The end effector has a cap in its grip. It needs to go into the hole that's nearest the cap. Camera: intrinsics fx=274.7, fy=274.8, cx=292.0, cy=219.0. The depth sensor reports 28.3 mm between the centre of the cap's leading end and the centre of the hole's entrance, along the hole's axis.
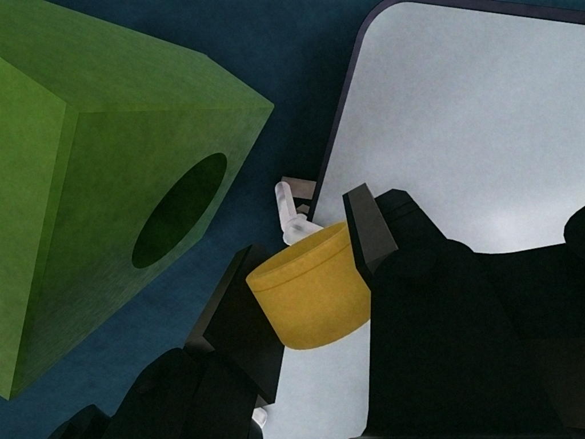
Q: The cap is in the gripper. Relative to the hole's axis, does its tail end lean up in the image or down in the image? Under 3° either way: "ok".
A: down
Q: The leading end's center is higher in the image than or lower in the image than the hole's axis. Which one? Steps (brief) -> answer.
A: Leading end at (299,247), hole at (185,210)
Gap along the axis ≈ 28.3 mm
Pushed straight in, it lands at (205,182)
Its miss has a component of 34.4 px up in the image
Scale that way ≈ 4.09 px/mm
Offset = 34.4 / 4.09 = 8.4 mm
So: higher
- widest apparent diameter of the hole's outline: 144 px
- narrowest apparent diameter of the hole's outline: 41 px
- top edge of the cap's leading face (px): (350,218)
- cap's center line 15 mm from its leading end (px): (328,299)
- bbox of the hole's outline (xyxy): [131, 152, 227, 268]
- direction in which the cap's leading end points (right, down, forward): [-0.48, -0.88, -0.02]
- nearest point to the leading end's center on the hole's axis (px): (280,275)
